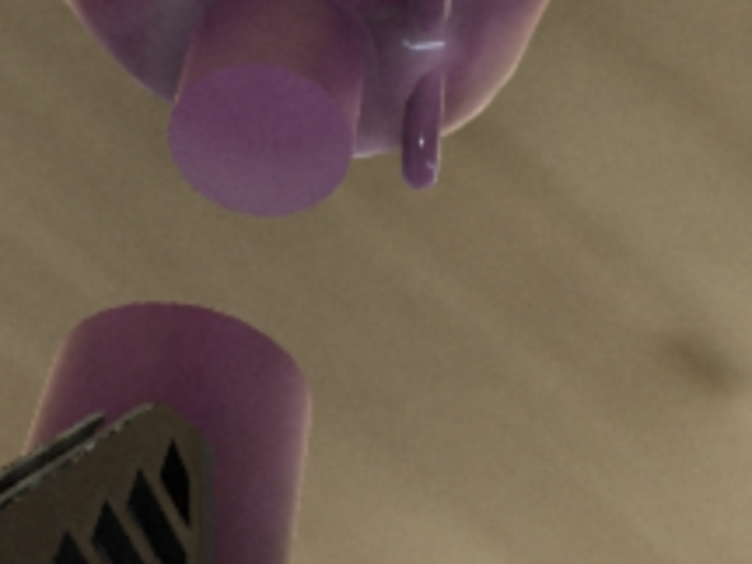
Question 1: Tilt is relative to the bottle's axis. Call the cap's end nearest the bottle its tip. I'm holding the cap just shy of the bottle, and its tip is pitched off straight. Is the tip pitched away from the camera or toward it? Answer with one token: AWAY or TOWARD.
TOWARD

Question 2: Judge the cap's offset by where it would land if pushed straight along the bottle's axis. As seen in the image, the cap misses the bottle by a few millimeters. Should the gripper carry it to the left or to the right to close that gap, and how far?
To the right, 1.5 mm

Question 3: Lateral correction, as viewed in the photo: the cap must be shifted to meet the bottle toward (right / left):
Right

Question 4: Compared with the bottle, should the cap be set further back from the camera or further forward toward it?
Further forward
